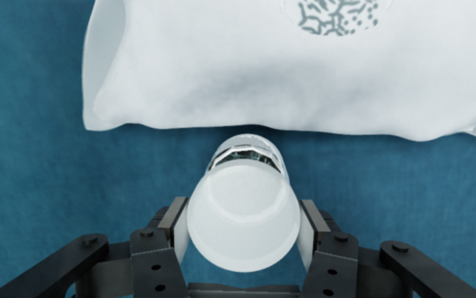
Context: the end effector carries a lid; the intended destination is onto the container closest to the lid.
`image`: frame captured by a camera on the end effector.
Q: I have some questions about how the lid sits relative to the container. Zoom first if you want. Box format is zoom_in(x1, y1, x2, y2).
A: zoom_in(150, 98, 350, 298)
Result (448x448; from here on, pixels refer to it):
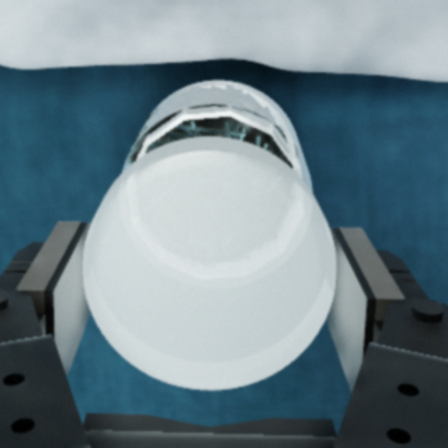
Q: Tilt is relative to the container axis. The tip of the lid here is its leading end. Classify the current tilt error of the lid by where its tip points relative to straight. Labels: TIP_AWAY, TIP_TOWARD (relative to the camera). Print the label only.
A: TIP_AWAY
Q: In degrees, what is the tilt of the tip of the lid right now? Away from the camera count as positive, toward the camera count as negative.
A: +3°
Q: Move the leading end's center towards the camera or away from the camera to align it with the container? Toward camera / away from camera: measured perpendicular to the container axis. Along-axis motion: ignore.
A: Towards
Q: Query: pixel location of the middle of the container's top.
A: (215, 197)
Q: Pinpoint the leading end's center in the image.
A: (209, 252)
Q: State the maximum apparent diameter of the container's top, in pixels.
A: 177
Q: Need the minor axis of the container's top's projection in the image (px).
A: 164
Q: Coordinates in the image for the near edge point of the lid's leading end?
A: (219, 136)
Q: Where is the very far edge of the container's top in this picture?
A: (208, 279)
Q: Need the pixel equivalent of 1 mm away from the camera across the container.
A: 3.6
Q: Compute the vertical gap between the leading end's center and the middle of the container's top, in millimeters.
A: 28
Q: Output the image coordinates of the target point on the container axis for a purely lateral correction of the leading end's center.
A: (211, 240)
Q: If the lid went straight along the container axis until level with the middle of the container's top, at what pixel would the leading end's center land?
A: (213, 208)
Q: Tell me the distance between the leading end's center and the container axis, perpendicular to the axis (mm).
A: 3
